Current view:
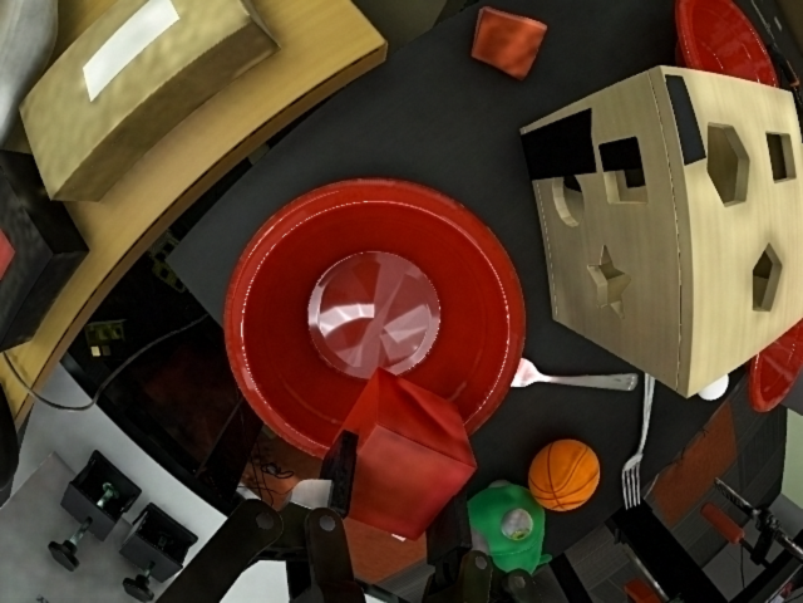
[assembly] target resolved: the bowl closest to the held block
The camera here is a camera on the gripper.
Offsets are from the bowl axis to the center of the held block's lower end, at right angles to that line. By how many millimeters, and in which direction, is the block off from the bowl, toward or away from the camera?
31.8 mm away from the camera

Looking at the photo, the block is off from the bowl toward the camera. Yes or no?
No
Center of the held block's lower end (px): (394, 423)
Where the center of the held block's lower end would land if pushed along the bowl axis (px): (389, 394)
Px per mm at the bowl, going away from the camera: 1.7
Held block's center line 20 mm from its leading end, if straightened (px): (398, 446)
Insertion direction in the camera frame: [-0.10, -0.22, 0.97]
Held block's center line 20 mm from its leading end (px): (399, 446)
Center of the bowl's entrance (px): (377, 343)
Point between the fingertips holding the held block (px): (394, 464)

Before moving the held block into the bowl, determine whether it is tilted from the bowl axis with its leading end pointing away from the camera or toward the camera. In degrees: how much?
0°
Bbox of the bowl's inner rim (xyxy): [244, 206, 507, 453]
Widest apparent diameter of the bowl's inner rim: 263 px
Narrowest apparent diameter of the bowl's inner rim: 247 px

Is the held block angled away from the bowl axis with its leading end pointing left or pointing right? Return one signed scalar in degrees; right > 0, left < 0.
-1
